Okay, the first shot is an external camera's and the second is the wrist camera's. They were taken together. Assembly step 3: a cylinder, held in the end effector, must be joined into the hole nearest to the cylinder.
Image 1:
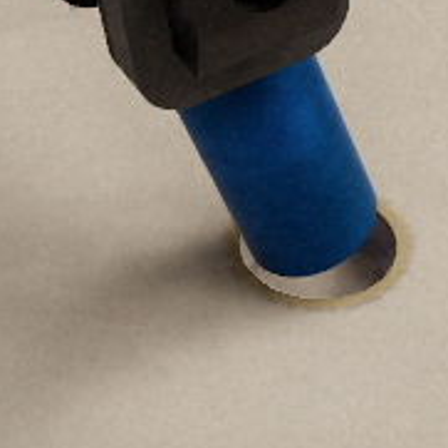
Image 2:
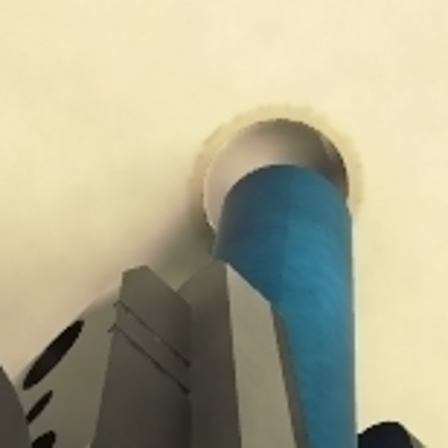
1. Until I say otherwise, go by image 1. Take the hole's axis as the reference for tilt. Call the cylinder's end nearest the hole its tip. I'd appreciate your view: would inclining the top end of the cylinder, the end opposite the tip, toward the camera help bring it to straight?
No
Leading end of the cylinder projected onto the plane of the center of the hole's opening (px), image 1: [312, 256]
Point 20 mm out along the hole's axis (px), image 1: [322, 106]
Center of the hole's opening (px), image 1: [317, 242]
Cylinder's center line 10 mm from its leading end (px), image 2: [281, 267]
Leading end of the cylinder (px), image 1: [313, 224]
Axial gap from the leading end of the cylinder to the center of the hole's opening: 5 mm
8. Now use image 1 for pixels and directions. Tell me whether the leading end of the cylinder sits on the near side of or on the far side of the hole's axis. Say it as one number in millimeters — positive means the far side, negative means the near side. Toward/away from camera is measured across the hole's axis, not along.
-2
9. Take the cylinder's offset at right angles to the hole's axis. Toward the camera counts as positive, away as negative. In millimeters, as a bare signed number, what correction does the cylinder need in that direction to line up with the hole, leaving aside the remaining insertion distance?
-2
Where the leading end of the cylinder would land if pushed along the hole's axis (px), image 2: [276, 209]
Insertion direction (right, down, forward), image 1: [0.02, 0.77, 0.64]
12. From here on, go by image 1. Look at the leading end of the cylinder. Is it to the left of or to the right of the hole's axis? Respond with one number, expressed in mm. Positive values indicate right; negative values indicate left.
-1
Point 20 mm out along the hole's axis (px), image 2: [321, 248]
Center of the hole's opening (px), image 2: [276, 191]
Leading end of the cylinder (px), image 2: [286, 222]
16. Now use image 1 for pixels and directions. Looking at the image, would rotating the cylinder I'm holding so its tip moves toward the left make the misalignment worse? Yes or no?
No
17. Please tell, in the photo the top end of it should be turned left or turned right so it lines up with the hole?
right
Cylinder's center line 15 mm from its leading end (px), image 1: [271, 135]
